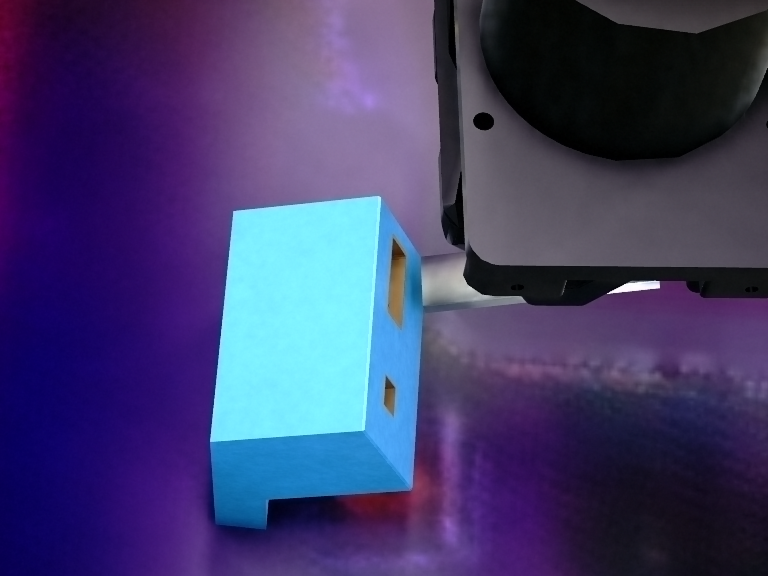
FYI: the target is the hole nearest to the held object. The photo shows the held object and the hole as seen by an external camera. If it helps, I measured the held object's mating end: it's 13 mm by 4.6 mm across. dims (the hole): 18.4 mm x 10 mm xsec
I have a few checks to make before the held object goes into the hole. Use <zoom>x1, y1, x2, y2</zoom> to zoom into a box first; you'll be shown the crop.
<zoom>350, 220, 500, 370</zoom>
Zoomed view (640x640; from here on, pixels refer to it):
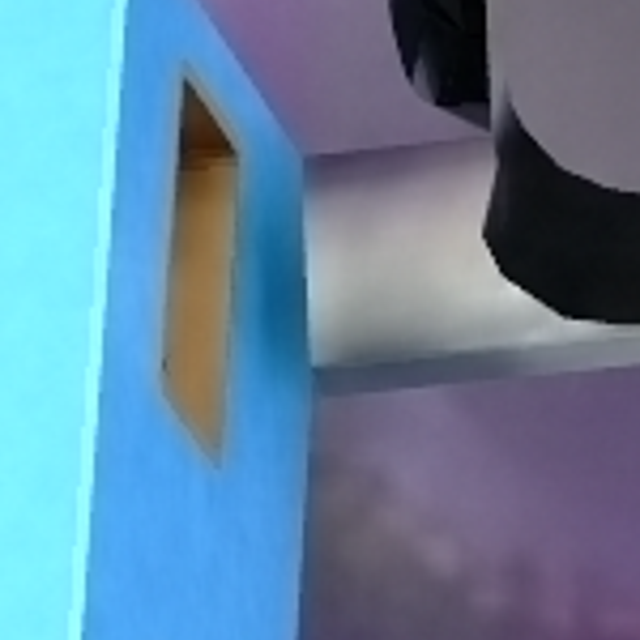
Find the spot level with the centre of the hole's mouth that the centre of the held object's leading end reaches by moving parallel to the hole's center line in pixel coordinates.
(252, 282)
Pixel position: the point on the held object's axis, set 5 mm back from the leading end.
(402, 267)
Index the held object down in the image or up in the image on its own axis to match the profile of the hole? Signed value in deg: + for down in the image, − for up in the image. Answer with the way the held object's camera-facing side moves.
-3
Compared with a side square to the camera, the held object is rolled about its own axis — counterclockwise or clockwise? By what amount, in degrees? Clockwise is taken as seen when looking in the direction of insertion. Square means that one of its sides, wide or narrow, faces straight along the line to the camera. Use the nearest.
clockwise, 25°
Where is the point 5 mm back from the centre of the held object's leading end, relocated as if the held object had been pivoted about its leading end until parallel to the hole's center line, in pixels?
(399, 269)
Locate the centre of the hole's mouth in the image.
(201, 264)
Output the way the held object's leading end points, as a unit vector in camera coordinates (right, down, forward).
[-0.98, 0.11, 0.15]
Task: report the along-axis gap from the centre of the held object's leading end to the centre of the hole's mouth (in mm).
3.5 mm
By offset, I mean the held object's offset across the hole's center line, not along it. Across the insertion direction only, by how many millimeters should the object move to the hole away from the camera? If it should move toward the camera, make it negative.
-9.1 mm
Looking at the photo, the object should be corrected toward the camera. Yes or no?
Yes
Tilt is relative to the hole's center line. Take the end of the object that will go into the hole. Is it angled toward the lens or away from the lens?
Toward the lens
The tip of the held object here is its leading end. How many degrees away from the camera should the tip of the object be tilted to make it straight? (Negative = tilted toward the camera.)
9°
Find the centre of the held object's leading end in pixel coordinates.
(312, 277)
